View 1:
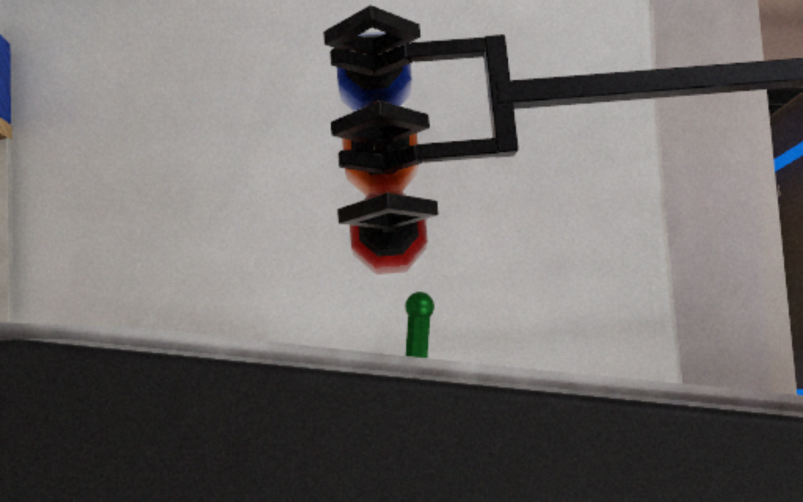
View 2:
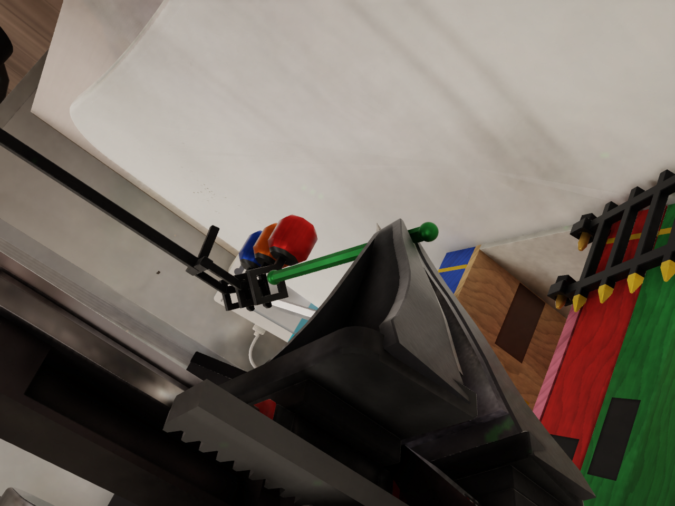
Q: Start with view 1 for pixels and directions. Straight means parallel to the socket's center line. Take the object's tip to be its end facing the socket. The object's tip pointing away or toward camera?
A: toward

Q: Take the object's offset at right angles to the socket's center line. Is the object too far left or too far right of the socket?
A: right

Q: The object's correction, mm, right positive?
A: -4.7 mm

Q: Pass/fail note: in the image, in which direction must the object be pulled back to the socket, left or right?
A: Left

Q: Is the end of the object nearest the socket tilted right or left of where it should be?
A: right

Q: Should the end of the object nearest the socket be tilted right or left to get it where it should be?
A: left

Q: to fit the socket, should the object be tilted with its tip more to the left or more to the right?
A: left

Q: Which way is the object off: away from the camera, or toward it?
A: toward
